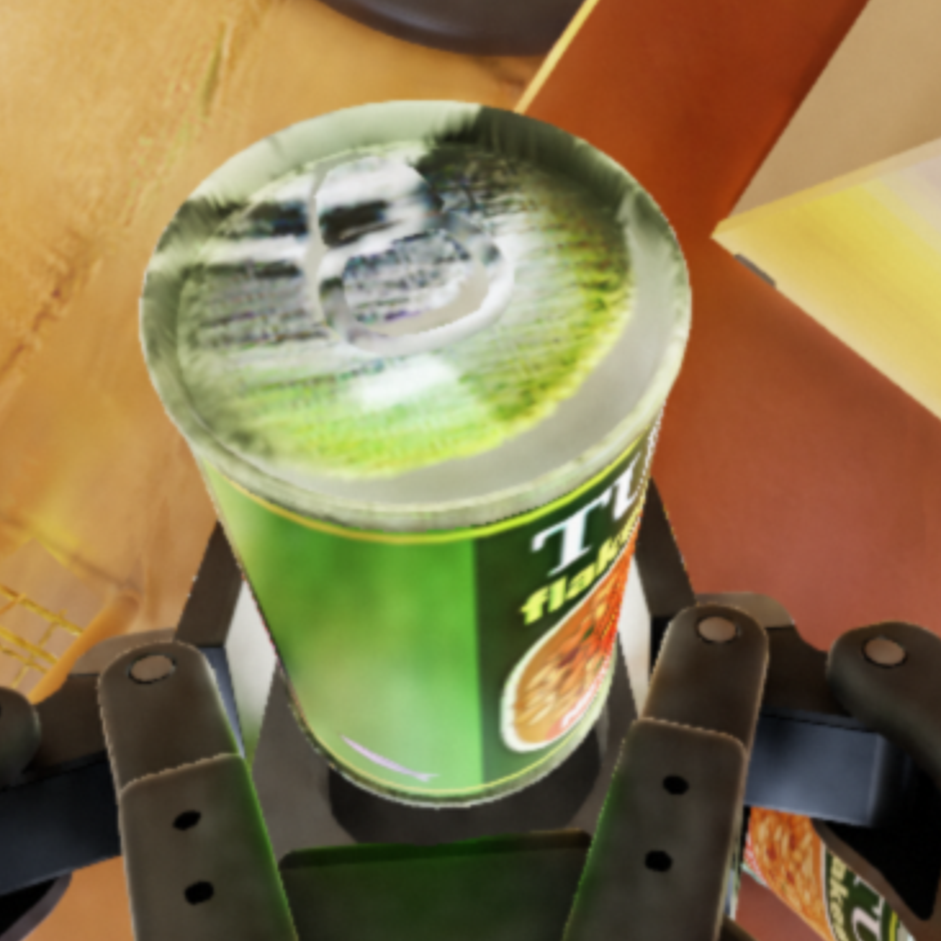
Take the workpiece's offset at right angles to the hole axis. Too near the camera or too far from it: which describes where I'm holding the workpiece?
Too far from it.
